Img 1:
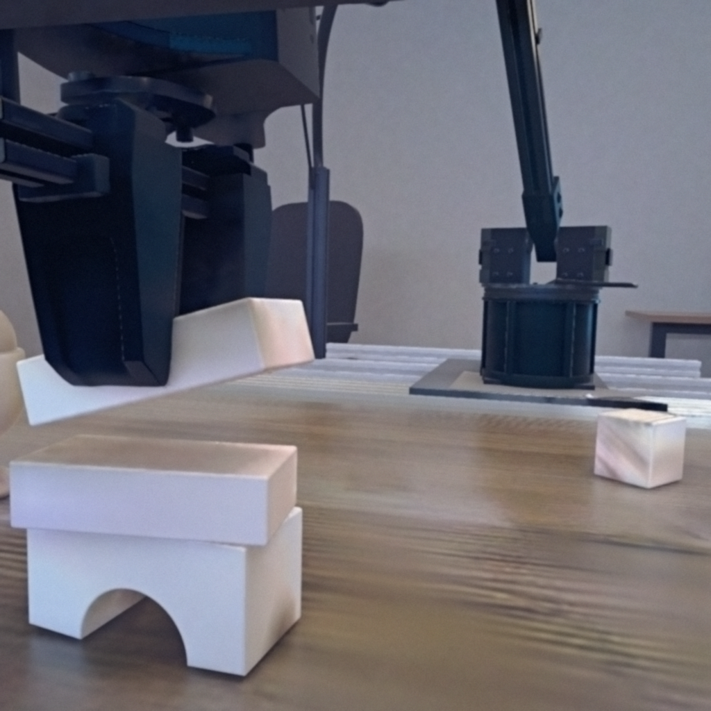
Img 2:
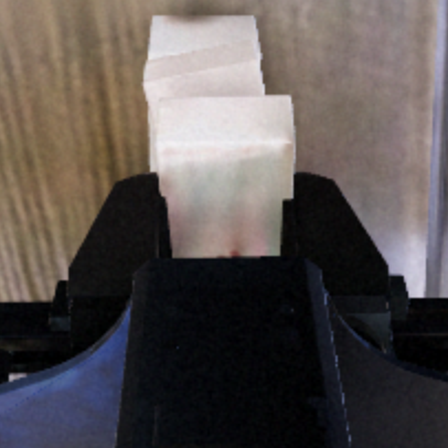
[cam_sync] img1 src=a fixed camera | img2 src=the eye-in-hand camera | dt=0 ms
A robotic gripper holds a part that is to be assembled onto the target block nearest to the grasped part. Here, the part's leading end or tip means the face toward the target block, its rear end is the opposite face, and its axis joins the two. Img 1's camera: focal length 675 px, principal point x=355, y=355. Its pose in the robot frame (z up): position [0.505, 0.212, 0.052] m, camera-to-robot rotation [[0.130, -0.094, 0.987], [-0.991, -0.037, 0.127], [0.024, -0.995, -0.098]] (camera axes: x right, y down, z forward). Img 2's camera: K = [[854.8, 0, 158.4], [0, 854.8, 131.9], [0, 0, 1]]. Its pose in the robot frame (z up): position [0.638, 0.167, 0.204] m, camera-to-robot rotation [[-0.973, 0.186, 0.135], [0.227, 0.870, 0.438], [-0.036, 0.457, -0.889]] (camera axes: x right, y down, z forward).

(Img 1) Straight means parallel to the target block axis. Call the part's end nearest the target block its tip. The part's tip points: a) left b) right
b
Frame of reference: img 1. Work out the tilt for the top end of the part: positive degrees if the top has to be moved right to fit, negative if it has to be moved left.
+12°
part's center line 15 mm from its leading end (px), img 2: x=227, y=237
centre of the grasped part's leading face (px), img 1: x=176, y=393
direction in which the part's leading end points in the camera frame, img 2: [0.05, -0.68, 0.73]
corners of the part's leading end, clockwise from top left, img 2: x=158, y=96, x=291, y=93, x=283, y=266, x=174, y=266
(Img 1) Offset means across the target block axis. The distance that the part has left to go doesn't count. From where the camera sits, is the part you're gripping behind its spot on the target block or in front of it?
In front
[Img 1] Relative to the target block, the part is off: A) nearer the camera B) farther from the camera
A
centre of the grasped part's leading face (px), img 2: x=226, y=189
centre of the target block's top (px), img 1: x=162, y=452
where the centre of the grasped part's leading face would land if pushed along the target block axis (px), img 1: x=177, y=455
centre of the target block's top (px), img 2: x=222, y=174
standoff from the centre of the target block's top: 14.5 mm
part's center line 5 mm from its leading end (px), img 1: x=172, y=372
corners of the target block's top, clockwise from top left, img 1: x=5, y=461, x=77, y=433, x=298, y=445, x=268, y=477
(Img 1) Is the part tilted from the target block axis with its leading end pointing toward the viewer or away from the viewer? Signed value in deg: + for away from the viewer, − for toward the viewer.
-10
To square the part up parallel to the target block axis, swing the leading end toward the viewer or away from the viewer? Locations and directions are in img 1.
away
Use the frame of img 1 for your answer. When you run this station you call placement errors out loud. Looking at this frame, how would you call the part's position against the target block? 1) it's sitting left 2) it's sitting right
2
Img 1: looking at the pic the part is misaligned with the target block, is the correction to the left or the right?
to the left
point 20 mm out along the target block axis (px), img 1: x=161, y=368
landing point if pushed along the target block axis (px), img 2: x=224, y=159
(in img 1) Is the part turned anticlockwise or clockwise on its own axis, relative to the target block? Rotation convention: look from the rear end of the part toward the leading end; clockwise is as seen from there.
clockwise
